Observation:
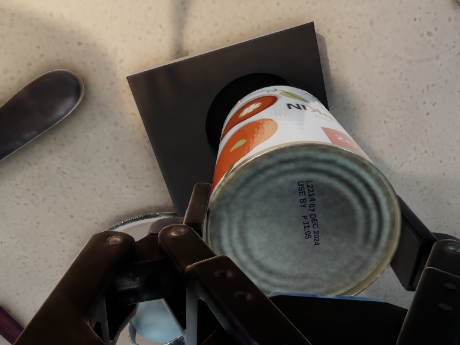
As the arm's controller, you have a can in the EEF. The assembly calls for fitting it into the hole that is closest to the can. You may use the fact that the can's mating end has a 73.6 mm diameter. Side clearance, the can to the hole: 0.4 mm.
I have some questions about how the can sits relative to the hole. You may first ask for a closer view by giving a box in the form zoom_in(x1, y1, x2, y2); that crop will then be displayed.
zoom_in(160, 50, 410, 300)
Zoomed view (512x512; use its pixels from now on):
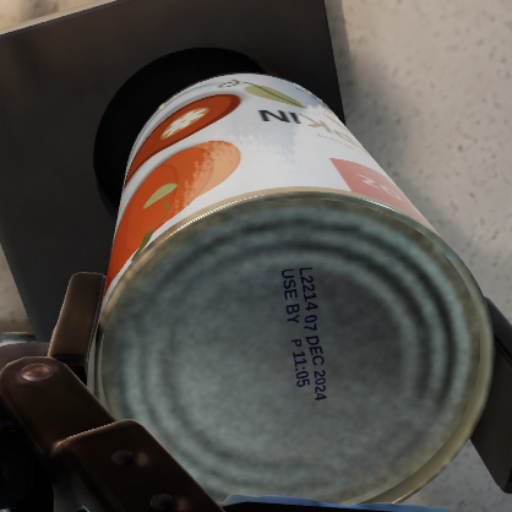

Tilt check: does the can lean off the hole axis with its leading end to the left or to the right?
Right

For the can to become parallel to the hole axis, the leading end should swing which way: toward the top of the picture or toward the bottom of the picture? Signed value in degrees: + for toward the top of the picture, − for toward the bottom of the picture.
-2.5

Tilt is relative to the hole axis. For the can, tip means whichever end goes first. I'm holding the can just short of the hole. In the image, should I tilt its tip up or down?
Down

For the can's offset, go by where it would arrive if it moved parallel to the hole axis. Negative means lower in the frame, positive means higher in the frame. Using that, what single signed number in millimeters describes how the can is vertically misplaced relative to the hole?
-4.6 mm

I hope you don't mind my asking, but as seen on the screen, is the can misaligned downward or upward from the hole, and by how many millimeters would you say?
Downward, 4.6 mm
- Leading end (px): [239, 188]
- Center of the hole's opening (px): [202, 159]
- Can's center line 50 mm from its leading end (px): [256, 249]
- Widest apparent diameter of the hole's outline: 220 px
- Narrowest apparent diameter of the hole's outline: 208 px
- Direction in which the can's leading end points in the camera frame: [0.03, -0.39, 0.92]
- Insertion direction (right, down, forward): [-0.10, -0.35, 0.93]
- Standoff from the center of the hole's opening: 20.5 mm
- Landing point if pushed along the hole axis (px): [226, 171]
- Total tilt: 8.0 degrees
